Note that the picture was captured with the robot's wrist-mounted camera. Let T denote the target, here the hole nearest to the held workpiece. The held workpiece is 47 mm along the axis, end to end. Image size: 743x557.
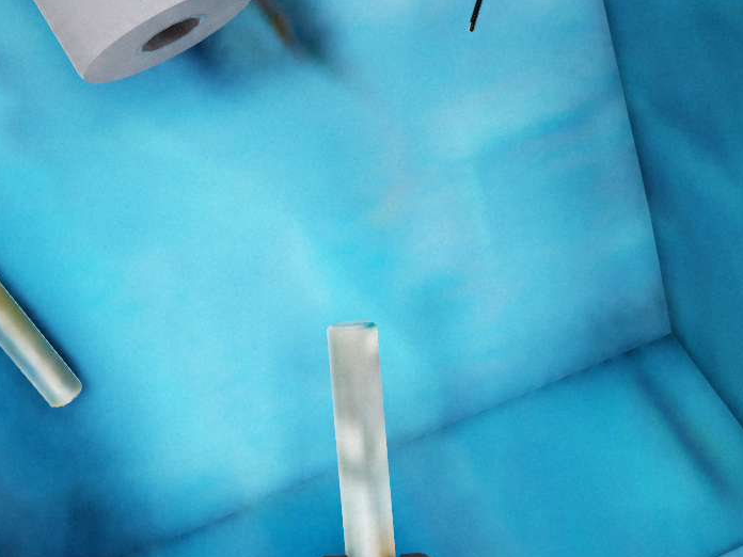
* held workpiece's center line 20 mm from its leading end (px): (367, 512)
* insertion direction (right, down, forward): [-0.50, -0.86, -0.10]
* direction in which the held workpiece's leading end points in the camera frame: [-0.08, -0.99, -0.08]
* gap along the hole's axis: 33 mm
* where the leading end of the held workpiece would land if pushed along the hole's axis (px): (184, 40)

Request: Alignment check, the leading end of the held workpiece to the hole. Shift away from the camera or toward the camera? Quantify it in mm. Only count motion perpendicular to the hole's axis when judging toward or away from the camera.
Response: toward, 5 mm

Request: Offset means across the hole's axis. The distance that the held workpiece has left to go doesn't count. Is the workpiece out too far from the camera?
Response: Yes

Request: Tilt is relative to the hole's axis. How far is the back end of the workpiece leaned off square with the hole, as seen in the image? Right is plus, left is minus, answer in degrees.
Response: -26°

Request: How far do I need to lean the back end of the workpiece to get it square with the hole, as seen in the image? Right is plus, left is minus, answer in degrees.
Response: 26°
